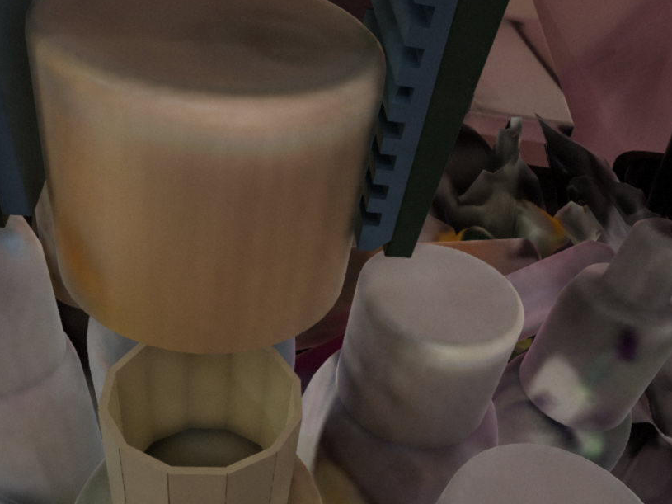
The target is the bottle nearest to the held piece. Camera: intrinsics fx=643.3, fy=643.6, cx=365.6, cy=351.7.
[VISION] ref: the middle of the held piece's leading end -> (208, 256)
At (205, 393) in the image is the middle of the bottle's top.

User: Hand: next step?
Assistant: Swing the held piece's tail end 2° farther from the camera, pivoting on its leading end. Move the held piece 0.0021 m closer to the camera. Then push it straight on.
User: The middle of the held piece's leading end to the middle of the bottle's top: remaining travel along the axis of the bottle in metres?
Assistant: 0.0272 m
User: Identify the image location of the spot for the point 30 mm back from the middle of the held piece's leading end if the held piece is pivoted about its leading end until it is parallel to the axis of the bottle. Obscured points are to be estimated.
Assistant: (212, 39)
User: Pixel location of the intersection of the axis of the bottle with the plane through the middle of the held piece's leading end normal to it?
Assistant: (207, 265)
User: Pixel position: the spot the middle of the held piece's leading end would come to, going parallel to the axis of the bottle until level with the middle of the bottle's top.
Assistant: (206, 384)
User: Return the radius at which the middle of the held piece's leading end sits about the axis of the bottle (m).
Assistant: 0.0021 m
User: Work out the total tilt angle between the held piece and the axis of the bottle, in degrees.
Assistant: 2°
